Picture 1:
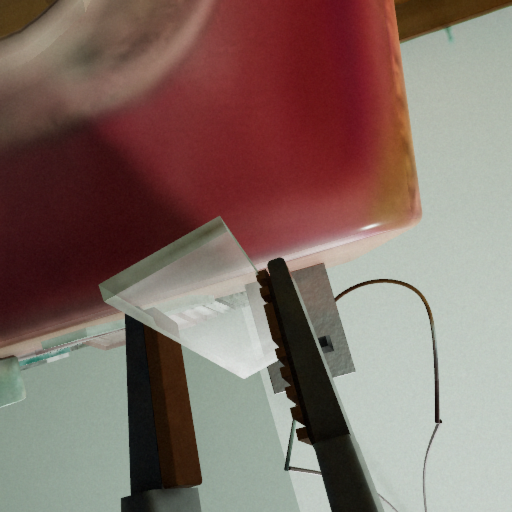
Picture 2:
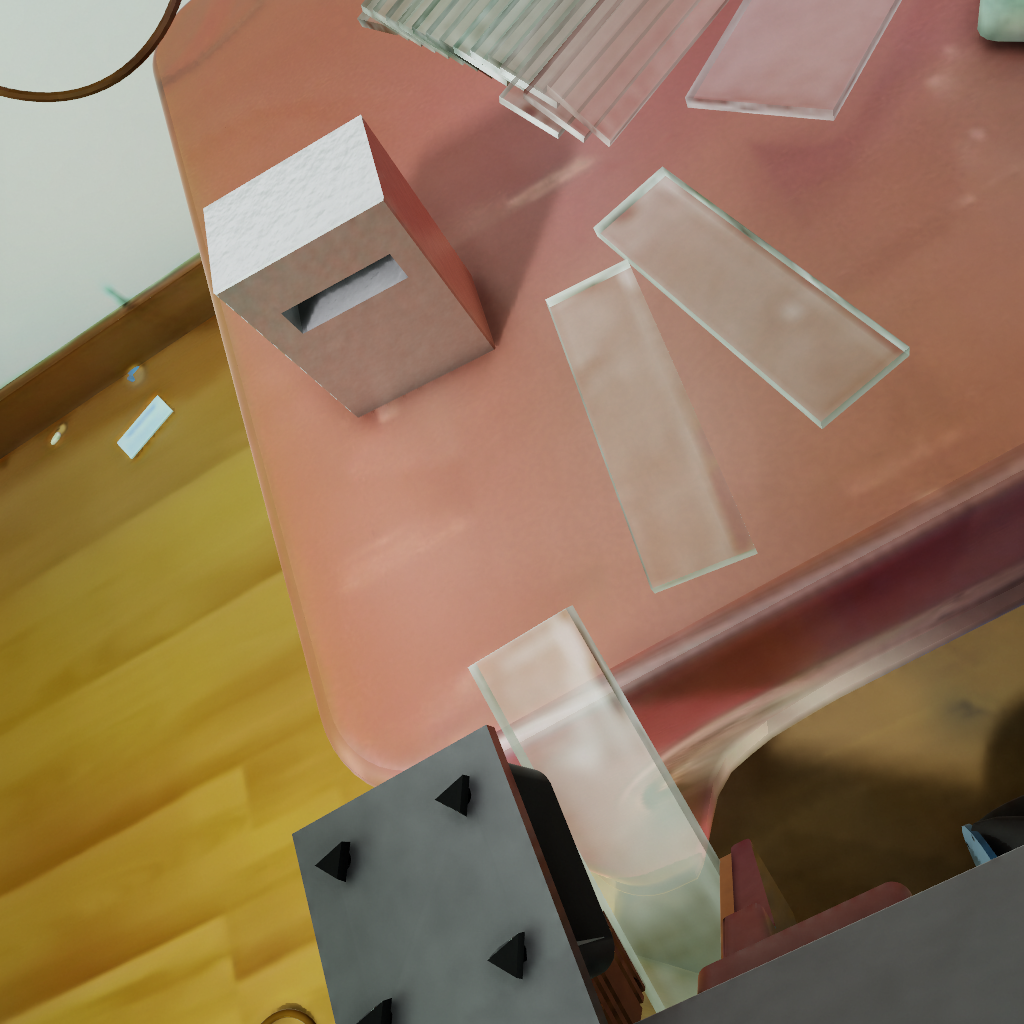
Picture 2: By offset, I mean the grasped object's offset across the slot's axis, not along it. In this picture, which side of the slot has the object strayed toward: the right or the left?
It has strayed toward the right.

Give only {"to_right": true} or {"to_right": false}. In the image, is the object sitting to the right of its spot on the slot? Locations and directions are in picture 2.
{"to_right": true}

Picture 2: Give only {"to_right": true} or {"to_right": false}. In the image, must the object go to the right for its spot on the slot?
{"to_right": false}

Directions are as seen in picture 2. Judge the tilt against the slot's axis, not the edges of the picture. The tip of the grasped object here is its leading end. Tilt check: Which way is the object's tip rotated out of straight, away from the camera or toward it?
The tip is rotated 17.6° toward the camera.

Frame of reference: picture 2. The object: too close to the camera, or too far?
Too far

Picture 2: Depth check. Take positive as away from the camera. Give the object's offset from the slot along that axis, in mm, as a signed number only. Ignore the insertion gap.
+7.7

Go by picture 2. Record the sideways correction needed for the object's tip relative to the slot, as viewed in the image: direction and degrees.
Right, 14.7°

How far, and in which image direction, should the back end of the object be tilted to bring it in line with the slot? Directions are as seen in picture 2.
14.7° to the left
